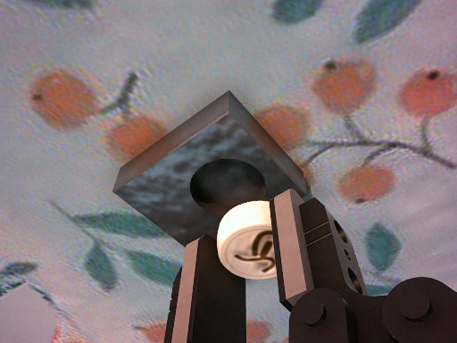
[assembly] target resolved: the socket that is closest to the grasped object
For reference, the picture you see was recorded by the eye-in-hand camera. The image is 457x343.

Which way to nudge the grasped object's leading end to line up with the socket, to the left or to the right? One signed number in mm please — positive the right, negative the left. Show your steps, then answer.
Leading end at (257, 229), socket at (228, 188)
Gap along the axis ≈ 24.9 mm
Pushed straight in, it lands at (255, 177)
Its miss has a component of 27.5 px to the right
Scale that way ≈ 2.78 px/mm
Offset = 27.5 / 2.78 = 9.9 mm
So: -9.9
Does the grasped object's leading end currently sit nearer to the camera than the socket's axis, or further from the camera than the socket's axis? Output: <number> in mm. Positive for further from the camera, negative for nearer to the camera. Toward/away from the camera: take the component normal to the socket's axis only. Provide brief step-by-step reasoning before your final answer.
Leading end at (257, 229), socket at (228, 188)
Gap along the axis ≈ 24.9 mm
Pushed straight in, it lands at (255, 177)
Its miss has a component of 10.8 px nearer to the camera
Scale that way ≈ 2.11 px/mm
Offset = 10.8 / 2.11 = 5.1 mm
So: -5.1
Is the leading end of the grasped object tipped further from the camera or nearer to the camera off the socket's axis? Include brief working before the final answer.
Leading end at (257, 229)
10 mm back along its center line: (259, 253)
If it were straight, that would be at (259, 254)
The difference has a component of 0.9 px nearer to the camera
At about 2.23 px/mm, that's 0.9 / 2.23 = 0.4 mm
Its tail end leans asin(0.4 / 10) = 2° that way, so its leading end points further from the camera
So: Further
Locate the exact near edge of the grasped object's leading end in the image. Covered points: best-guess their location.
(258, 199)
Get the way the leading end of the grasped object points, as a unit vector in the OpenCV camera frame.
[0.00, -0.60, 0.80]
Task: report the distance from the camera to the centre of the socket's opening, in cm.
15.7 cm
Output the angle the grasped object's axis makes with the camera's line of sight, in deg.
45°
